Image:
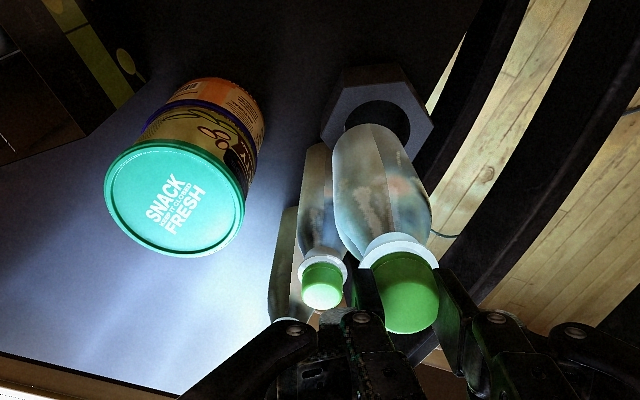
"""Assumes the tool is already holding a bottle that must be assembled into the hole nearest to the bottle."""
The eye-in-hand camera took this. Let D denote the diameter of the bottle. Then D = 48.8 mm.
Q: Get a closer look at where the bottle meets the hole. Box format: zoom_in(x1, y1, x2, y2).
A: zoom_in(180, 0, 570, 390)
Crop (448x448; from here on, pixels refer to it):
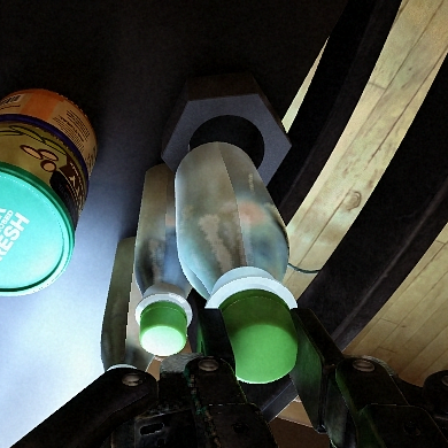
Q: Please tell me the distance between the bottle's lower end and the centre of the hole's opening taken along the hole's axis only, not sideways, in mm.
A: 38.3 mm
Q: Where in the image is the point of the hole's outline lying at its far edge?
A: (231, 185)
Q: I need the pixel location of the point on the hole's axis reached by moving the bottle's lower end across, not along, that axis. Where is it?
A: (231, 178)
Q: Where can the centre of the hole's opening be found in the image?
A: (226, 151)
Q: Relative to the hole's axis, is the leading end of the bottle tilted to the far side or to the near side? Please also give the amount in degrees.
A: far side, 9 degrees
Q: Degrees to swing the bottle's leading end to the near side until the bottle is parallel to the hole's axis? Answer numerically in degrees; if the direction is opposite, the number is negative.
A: 9
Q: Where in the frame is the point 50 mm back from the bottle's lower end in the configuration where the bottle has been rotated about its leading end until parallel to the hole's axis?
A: (221, 227)
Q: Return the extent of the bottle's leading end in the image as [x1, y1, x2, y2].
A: [175, 142, 256, 219]
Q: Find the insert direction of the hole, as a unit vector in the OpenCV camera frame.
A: [0.03, -0.55, 0.83]
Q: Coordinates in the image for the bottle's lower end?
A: (215, 182)
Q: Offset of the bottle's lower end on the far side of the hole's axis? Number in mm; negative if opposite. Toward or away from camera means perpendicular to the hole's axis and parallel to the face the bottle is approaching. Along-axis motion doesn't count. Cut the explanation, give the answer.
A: 0.4
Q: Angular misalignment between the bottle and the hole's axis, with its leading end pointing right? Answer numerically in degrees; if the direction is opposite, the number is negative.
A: -3
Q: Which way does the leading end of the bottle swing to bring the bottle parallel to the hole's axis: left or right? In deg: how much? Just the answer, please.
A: right, 3 degrees
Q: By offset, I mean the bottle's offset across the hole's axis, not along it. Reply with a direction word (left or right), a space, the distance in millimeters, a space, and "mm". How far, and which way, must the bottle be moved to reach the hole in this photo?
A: right 9.2 mm
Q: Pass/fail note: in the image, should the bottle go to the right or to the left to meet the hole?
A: To the right
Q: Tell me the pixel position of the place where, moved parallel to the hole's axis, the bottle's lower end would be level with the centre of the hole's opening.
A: (212, 154)
